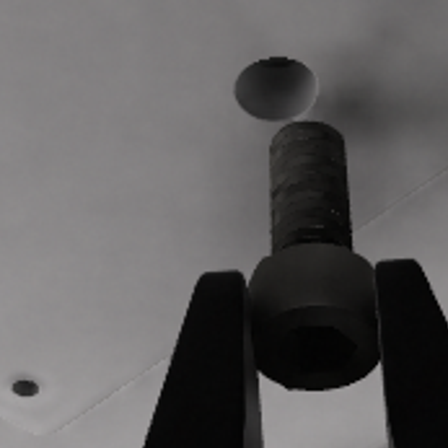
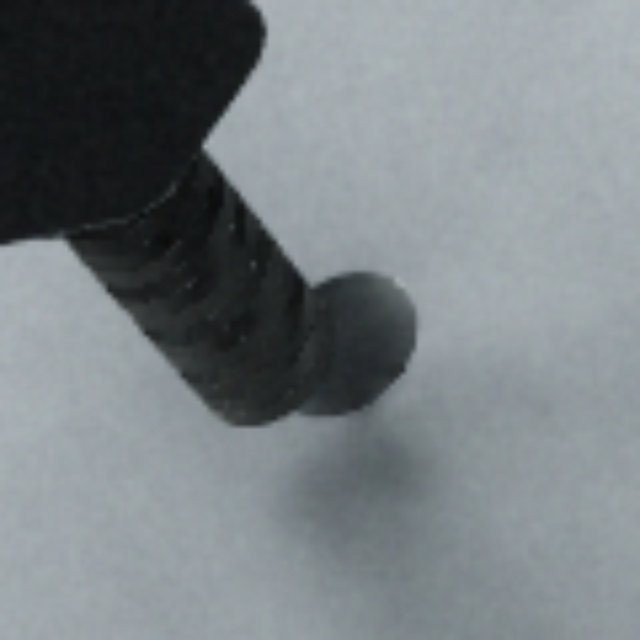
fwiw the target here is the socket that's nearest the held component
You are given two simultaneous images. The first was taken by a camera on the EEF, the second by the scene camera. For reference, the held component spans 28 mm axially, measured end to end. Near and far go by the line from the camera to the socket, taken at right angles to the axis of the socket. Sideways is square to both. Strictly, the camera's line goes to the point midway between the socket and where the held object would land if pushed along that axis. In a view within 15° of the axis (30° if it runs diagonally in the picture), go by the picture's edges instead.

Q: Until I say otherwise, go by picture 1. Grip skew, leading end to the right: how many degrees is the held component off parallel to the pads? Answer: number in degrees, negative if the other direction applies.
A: 0
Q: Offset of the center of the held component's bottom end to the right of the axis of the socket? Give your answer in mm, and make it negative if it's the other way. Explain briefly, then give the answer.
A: Leading end at (307, 145), socket at (276, 90)
Gap along the axis ≈ 5.5 mm
Pushed straight in, it lands at (305, 111)
Its miss has a component of 28.1 px to the right
Scale that way ≈ 9.15 px/mm
Offset = 28.1 / 9.15 = 3.1 mm
=> 3.1
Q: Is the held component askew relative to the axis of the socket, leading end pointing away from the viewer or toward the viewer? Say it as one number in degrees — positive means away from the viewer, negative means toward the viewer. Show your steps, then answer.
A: Leading end at (307, 145)
20 mm back along its center line: (313, 284)
If it were straight, that would be at (313, 286)
The difference has a component of 1.9 px toward the viewer
At about 6.81 px/mm, that's 1.9 / 6.81 = 0.3 mm
Its tail end leans asin(0.3 / 20) = 1° that way, so its leading end points away from the viewer
=> 1
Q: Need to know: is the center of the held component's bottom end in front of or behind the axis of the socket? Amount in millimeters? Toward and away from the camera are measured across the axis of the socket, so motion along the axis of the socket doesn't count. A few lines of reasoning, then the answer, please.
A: Picture 1: leading end at (307, 145), socket at (276, 90)
Picture 2: leading end at (270, 360), socket at (341, 342)
Let g be the gap along the axis, d the offset away from picture 1's camera, and s the offset to the right in picture 1
s ≈ 3.1 mm
In picture 1 it looks 6.0 mm out along the axis: 0.65 g + 0.76 d - 0.01 s = 6.0
In picture 2 it looks -3.5 mm across the axis (right is positive): -1.0 d - 0.07 s = -3.5
Solving: g = 5.4 mm, d = 3.3 mm
=> 3.3 mm behind
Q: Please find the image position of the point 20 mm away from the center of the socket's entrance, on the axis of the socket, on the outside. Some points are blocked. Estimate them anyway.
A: (279, 223)
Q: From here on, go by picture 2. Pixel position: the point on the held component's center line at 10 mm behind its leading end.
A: (182, 253)
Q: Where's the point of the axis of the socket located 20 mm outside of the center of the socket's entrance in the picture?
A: (167, 129)
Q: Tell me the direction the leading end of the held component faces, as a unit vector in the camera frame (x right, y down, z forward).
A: [0.48, 0.66, 0.58]
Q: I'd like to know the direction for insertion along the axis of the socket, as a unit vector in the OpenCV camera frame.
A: [0.49, 0.65, 0.58]
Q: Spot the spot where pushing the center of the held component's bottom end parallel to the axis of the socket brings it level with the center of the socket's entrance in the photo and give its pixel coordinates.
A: (316, 414)
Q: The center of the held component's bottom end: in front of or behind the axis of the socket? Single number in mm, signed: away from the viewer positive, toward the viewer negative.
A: -2.8
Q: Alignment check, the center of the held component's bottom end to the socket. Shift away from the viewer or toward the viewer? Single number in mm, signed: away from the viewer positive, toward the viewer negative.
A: 2.8
